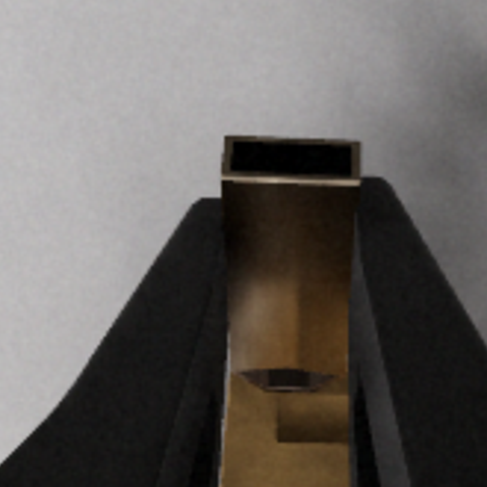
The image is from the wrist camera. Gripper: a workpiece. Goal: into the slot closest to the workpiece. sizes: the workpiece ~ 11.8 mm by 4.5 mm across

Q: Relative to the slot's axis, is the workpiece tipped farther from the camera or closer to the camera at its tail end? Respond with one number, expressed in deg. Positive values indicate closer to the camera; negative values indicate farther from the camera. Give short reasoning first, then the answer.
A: If it were straight, the workpiece would be seen about 45° from end-on
It's seen about 25° from end-on
Its tail end leans 45 - 25 = 20° closer to the camera, so its leading end points farther from the camera
Final answer: 20
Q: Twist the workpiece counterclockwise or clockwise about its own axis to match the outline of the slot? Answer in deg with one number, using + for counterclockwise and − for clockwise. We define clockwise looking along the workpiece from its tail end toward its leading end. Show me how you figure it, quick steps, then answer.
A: Across its leading end, its midline runs from [253, 369] to [324, 373]
Matched to the slot, that would run from [253, 371] to [324, 372]
So it's rolled about 2° clockwise
Final answer: 2
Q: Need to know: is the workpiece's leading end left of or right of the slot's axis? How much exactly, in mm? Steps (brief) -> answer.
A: Leading end at [288, 371], slot at [341, 418]
Gap along the axis ≈ 2.4 mm
Pushed straight in, it lands at [288, 390]
Its miss has a component of 53.6 px left
Scale that way ≈ 9.64 px/mm
Offset = 53.6 / 9.64 = 5.6 mm
Final answer: 5.6 mm left
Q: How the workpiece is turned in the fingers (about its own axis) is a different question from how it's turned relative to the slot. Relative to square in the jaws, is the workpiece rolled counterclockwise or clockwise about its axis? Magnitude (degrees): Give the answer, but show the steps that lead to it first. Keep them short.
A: Across its leading end, its midline runs from [253, 369] to [324, 373]
Square in the fingers, that would run from [253, 370] to [324, 372]
So it's rolled about 1° clockwise
Final answer: 1° clockwise
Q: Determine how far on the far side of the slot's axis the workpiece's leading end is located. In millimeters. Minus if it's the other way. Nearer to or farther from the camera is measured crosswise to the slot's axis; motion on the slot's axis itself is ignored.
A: 3.2
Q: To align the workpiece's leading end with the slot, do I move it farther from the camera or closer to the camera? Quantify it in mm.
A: 3.2 mm closer
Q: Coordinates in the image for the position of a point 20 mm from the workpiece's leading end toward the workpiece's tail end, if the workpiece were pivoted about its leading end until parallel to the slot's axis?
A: [293, 210]
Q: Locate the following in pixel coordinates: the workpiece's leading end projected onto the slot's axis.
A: [341, 400]
